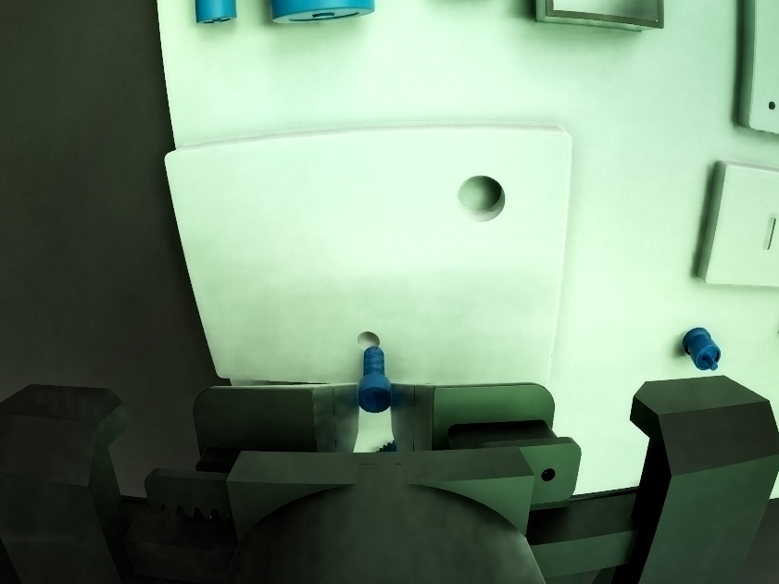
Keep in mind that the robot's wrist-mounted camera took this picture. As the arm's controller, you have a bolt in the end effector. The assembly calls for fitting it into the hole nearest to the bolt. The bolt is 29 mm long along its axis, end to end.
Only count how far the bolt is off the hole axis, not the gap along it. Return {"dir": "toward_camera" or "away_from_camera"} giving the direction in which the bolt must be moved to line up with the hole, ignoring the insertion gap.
{"dir": "toward_camera"}

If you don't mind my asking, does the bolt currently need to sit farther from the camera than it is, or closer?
closer

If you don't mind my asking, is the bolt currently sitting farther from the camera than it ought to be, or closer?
farther

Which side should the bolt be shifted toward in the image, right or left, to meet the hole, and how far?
Left, 3.7 mm

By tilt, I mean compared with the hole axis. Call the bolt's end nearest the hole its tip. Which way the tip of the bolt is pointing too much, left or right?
It points too much to the left.

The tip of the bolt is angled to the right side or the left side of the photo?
It is angled to the left side.

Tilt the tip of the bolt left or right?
Right
